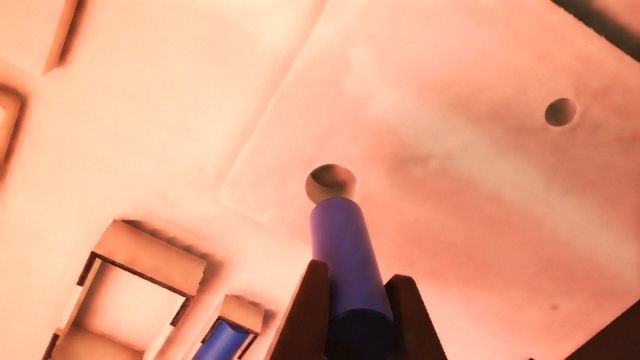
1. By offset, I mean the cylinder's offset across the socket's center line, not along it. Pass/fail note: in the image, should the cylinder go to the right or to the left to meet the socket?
To the left

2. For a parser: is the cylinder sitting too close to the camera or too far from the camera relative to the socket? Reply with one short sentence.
It is too close to the camera.

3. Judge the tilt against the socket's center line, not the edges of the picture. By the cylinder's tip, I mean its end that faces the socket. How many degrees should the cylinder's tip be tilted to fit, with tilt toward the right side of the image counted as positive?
6°

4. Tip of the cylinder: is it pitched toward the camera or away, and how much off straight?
Away, 5°
